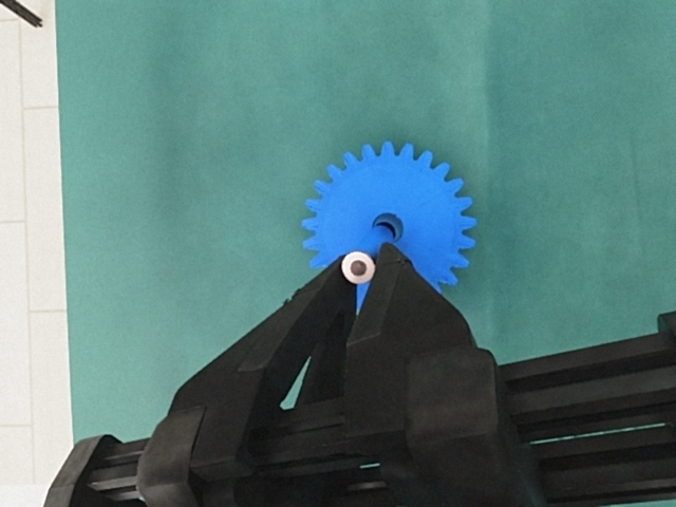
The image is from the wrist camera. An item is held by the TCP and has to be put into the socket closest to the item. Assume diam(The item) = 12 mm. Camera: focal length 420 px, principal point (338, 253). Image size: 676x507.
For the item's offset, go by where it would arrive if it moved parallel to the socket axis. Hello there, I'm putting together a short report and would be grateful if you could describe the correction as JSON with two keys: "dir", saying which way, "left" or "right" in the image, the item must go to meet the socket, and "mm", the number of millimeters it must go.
{"dir": "right", "mm": 4}

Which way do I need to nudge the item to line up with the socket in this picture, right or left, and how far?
Right, 4 mm

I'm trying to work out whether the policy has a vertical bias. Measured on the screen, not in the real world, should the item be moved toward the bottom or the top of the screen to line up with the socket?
Top

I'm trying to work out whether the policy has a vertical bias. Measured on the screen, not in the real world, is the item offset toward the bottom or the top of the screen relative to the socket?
Bottom

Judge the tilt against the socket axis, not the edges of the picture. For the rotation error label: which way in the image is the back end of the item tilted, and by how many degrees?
Left, 10°

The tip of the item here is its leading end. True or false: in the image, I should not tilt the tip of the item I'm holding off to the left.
False

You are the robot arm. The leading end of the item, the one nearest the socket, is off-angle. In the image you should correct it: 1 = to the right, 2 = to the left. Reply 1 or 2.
2

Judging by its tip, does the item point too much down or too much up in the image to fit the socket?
up

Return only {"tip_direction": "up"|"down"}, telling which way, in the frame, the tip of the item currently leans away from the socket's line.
{"tip_direction": "up"}
